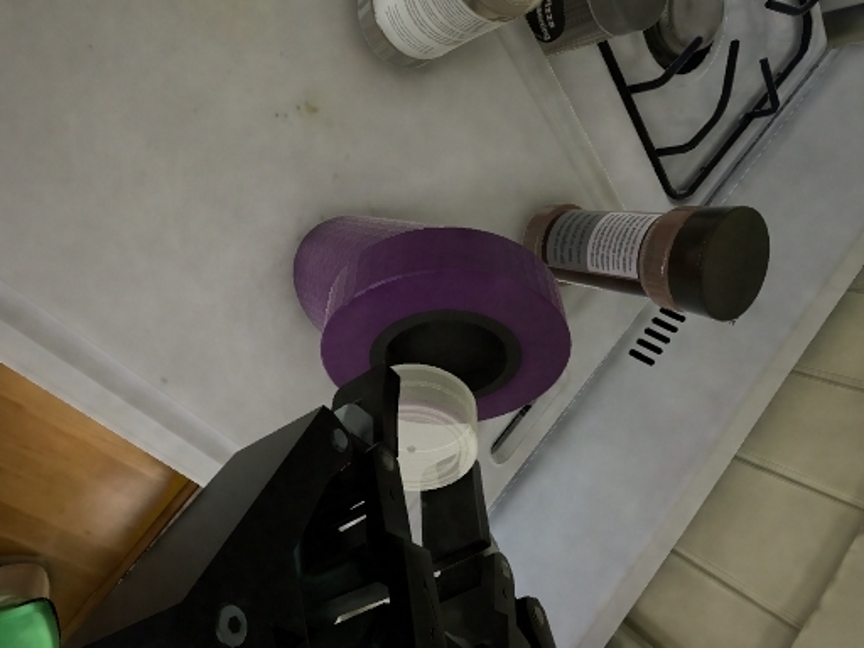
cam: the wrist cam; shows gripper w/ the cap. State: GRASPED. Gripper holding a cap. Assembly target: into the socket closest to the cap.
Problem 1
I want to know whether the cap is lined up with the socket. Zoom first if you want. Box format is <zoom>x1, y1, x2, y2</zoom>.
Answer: <zoom>240, 220, 550, 530</zoom>
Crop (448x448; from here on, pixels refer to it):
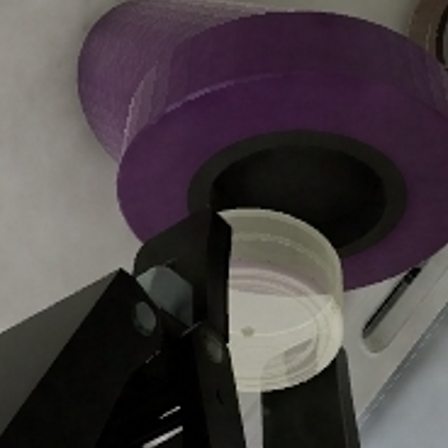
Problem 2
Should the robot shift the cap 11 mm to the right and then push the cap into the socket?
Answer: No. Tilt the cap's rear end 2 deg to the right and 12 deg away from the viewer, pivoting on its leading end. Then make that move, and push it straight in.
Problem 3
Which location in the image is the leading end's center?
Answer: x=252, y=276
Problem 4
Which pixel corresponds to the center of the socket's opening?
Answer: x=297, y=205
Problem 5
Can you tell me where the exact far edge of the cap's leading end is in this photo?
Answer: x=253, y=335
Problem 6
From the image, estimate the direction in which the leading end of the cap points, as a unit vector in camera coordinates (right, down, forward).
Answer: [0.03, -0.59, 0.81]
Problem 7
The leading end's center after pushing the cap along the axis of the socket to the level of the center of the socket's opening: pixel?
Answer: x=254, y=203
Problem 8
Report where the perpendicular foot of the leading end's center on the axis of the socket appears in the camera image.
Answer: x=299, y=278
